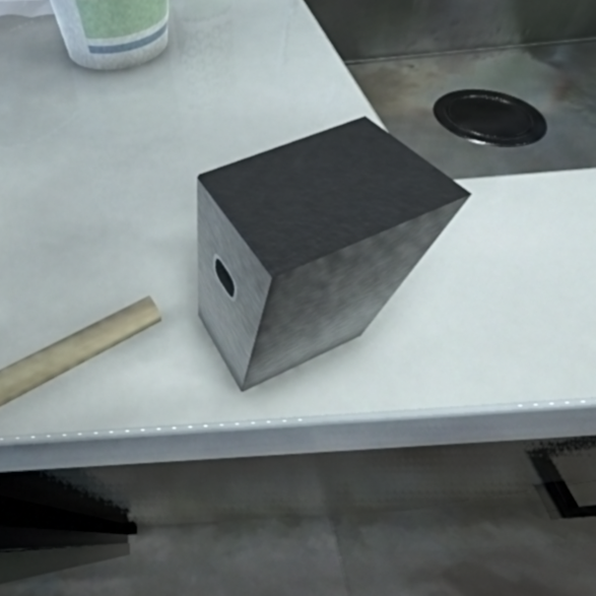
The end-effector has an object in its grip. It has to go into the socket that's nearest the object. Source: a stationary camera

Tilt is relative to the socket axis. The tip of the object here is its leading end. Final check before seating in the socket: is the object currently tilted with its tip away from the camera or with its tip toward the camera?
It is tilted with its tip 3° away from the camera.
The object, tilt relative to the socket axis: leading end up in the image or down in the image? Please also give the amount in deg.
4° up
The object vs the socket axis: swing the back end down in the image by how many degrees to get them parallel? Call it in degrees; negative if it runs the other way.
-4
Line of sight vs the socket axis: 72°
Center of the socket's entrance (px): (224, 277)
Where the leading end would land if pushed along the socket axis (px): (227, 278)
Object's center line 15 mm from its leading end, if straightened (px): (83, 337)
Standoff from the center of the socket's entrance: 16.5 mm
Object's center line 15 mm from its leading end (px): (85, 342)
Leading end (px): (155, 308)
